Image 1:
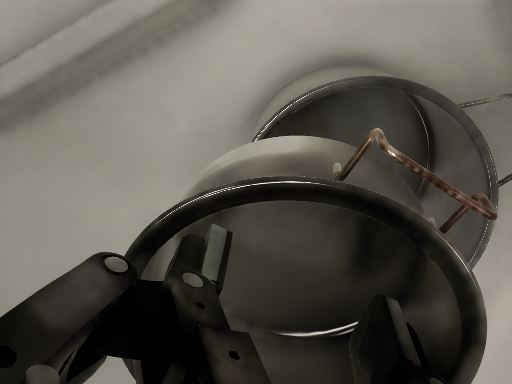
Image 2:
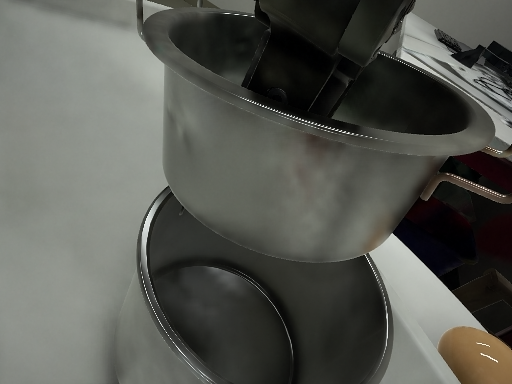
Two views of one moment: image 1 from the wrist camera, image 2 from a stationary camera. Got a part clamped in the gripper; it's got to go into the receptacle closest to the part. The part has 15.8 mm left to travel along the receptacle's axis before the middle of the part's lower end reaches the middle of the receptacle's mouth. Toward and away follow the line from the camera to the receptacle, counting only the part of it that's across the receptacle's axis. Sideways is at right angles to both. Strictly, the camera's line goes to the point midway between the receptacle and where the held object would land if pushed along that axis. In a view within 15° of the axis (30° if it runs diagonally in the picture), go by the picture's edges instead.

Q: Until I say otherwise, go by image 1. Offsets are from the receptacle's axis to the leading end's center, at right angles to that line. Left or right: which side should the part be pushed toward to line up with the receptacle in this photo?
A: right

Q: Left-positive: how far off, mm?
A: 25 mm

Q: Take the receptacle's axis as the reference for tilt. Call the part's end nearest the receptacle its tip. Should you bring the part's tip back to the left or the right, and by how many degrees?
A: The left, 9°

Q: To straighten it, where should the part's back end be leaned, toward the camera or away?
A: It should be leaned toward the camera.

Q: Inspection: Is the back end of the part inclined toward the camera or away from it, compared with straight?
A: The back end is inclined 9° away from the camera.
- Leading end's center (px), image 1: x=298, y=246
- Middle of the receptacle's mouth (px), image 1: x=364, y=211
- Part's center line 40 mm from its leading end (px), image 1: x=292, y=329
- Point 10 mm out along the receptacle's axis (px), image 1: x=369, y=221
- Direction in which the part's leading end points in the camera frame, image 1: [0.11, -0.50, 0.86]
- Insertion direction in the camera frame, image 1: [0.01, -0.32, 0.95]
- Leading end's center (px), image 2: x=279, y=179
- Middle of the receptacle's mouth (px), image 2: x=278, y=261
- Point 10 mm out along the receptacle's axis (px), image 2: x=292, y=245
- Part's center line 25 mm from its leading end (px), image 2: x=300, y=119
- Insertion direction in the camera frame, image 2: [-0.42, 0.67, 0.61]
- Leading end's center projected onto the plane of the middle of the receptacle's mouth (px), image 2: x=261, y=207
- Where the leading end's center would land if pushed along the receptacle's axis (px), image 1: x=296, y=228

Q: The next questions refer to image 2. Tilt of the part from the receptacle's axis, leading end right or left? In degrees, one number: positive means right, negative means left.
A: 13
